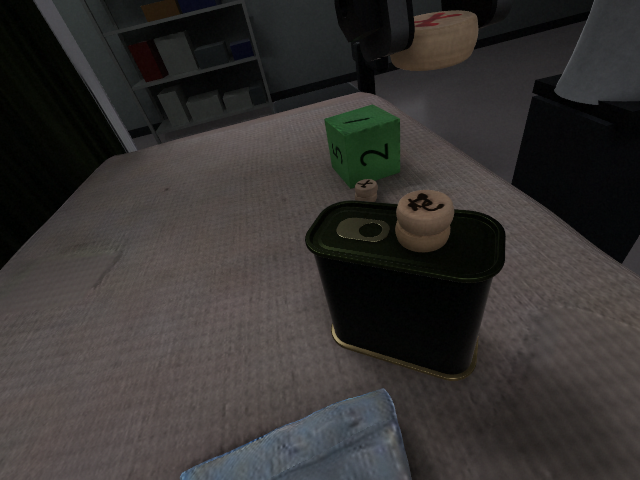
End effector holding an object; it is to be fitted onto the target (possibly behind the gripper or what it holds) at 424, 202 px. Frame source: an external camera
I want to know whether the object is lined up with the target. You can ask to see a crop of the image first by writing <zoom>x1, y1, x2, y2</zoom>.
<zoom>190, 0, 560, 370</zoom>
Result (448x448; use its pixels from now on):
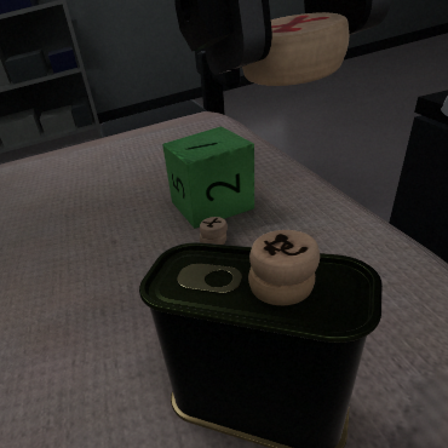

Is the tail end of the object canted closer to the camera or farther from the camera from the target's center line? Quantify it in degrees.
Closer, 3.7 degrees

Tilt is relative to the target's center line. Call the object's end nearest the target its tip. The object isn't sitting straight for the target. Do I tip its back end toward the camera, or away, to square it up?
Away

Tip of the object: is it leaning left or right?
Left.

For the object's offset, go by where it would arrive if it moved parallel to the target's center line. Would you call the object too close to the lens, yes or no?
Yes

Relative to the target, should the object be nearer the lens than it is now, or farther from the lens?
Farther
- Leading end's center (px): [290, 71]
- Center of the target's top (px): [284, 245]
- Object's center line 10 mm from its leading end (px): [294, 24]

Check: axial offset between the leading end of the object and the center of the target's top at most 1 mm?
No
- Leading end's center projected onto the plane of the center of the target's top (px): [284, 256]
